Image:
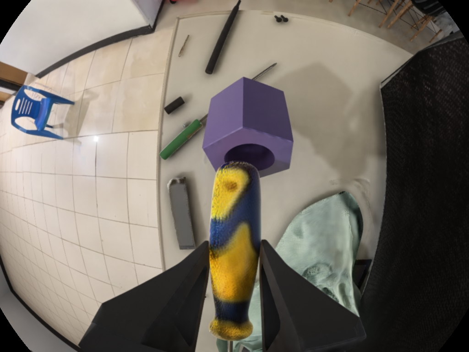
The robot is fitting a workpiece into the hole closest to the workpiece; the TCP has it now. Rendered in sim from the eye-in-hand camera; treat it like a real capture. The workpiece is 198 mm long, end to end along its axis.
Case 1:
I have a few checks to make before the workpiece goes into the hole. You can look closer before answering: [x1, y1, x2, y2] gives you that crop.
[80, 62, 370, 352]
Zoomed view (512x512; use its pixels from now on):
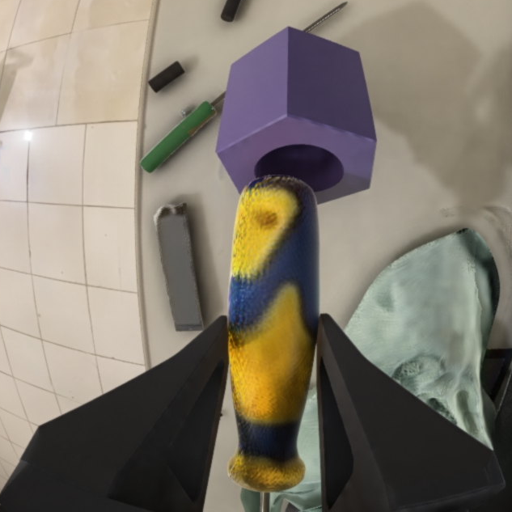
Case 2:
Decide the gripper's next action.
Tilt the workpiece's back end 7° nearer to the camera, pivoting on its leading end. Move the workpiece 0.0075 m to the right and 0.0040 m nearer to the camera. Then push it straight in.
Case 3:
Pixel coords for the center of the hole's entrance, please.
[299, 172]
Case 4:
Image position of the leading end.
[278, 183]
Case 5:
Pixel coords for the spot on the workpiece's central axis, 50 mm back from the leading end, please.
[273, 323]
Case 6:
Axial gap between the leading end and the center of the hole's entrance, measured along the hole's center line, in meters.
0.0027 m
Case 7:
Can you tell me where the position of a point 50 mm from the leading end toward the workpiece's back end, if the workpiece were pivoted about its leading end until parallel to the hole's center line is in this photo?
[273, 323]
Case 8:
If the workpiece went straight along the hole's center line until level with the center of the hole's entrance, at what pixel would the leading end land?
[278, 177]
